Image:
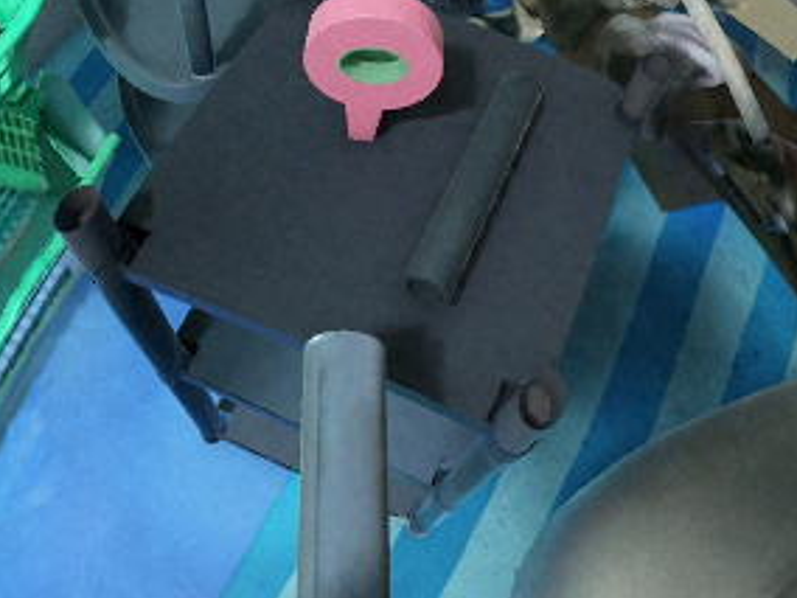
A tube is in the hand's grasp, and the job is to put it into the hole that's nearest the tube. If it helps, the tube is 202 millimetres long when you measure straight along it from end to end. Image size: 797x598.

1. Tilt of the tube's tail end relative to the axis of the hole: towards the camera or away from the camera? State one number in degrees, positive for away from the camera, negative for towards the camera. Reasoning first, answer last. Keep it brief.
If it were straight, the tube would be seen about 68° from end-on
It's seen about 52° from end-on
Its tail end leans 68 - 52 = 16° towards the camera, so its leading end points away from the camera
=> -16
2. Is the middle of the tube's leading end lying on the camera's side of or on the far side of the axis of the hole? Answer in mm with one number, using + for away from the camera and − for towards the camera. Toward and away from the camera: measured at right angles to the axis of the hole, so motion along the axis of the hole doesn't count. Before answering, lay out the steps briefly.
Leading end at [344, 348], hole at [372, 66]
Gap along the axis ≈ 169.2 mm
Pushed straight in, it lands at [373, 62]
Its miss has a component of 3.9 px towards the camera
Scale that way ≈ 1.28 px/mm
Offset = 3.9 / 1.28 = 3.0 mm
=> -3.0
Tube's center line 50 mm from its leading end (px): [344, 453]
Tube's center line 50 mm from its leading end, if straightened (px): [332, 465]
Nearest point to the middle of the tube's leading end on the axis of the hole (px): [344, 351]
